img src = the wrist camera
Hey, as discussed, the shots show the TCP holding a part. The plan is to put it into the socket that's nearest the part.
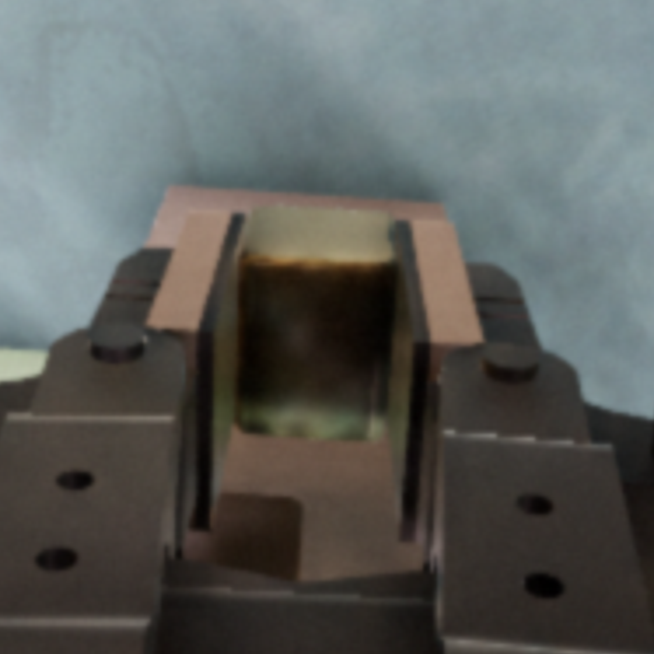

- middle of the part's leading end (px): x=311, y=405
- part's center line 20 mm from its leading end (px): x=319, y=254
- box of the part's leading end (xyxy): [231, 367, 385, 446]
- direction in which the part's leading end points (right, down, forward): [-0.04, 0.92, 0.38]
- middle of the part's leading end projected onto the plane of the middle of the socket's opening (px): x=302, y=524
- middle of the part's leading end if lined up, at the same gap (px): x=222, y=414
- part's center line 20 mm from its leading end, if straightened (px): x=322, y=254
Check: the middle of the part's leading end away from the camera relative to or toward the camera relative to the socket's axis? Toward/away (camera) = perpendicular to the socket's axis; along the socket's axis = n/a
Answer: away
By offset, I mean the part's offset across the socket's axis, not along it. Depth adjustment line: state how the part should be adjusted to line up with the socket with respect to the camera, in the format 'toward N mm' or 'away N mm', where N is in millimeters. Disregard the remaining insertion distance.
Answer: toward 4 mm
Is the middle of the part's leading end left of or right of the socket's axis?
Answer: right
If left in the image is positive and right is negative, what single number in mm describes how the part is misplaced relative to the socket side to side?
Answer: -11 mm
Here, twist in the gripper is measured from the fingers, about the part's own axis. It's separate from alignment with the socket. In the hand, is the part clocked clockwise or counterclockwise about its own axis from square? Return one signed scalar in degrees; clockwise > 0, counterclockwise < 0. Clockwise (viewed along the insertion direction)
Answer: +1
